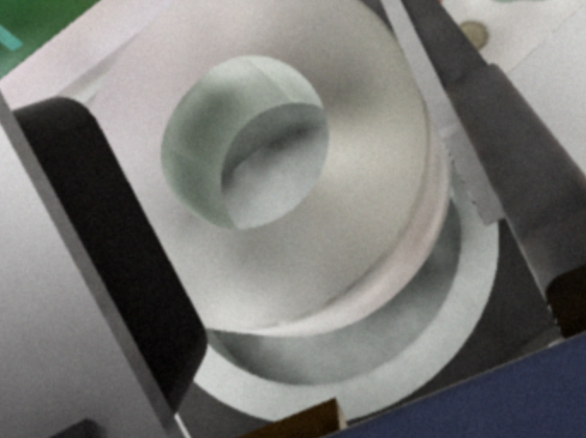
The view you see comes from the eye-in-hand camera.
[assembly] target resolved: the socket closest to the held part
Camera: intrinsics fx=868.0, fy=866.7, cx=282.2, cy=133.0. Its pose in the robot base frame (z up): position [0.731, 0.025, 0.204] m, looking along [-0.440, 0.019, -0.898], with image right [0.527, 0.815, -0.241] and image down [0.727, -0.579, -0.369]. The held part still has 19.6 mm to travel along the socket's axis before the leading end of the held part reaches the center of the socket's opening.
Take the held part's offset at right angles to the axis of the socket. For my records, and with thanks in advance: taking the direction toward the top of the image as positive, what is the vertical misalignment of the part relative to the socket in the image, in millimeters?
+7.0 mm

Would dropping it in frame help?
Yes

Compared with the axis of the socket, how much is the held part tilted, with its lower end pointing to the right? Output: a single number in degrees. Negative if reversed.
4

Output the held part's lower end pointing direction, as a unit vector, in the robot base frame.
[-0.05, 0.12, -0.99]

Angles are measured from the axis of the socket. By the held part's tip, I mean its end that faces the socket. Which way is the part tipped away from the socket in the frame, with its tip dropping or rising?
rising

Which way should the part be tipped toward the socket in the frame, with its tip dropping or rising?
dropping

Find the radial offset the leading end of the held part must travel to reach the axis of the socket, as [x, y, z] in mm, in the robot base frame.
[5.6, -4.2, 0.0]

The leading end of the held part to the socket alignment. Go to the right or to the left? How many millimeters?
0.5 mm left

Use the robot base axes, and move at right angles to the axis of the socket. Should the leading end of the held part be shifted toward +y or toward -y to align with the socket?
-y
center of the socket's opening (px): [310, 232]
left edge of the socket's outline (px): [170, 242]
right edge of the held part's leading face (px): [452, 159]
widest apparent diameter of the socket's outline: 295 px
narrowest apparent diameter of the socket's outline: 279 px
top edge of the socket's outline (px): [308, 97]
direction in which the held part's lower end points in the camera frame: [0.31, 0.25, 0.92]
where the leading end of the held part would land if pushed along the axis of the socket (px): [311, 203]
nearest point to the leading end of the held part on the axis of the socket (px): [289, 207]
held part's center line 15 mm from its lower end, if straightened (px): [274, 150]
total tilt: 8°
